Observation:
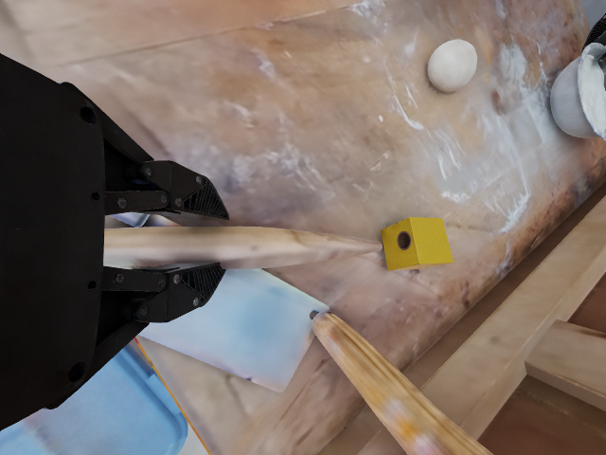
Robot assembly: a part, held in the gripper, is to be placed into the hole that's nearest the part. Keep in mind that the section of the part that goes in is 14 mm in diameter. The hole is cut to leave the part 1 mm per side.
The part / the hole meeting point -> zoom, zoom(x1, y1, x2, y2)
zoom(310, 180, 430, 300)
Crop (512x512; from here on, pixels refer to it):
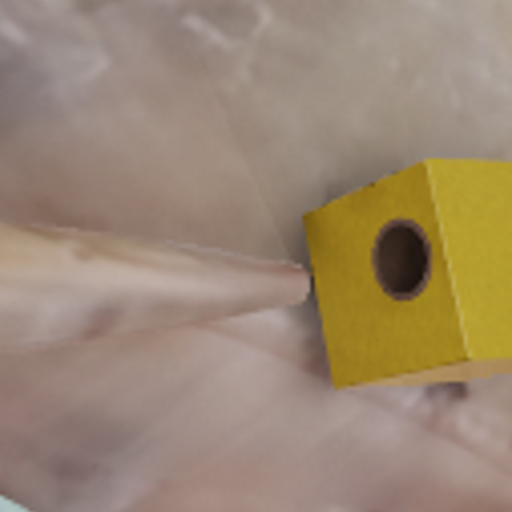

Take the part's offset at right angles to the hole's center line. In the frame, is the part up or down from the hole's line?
It's down from the line in the frame.

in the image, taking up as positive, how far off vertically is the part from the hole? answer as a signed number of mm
-5.3 mm

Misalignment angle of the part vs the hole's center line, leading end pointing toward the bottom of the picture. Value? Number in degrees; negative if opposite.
0

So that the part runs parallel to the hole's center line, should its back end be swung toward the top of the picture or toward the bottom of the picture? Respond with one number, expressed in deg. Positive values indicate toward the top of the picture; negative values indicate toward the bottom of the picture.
0

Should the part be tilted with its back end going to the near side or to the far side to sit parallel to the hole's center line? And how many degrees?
0°

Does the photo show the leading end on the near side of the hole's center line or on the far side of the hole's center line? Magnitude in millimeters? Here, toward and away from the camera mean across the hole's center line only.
1.3 mm to the near side
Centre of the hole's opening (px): (401, 259)
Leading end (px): (304, 283)
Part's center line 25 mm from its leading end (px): (209, 284)
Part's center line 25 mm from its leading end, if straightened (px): (209, 285)
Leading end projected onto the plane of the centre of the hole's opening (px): (406, 282)
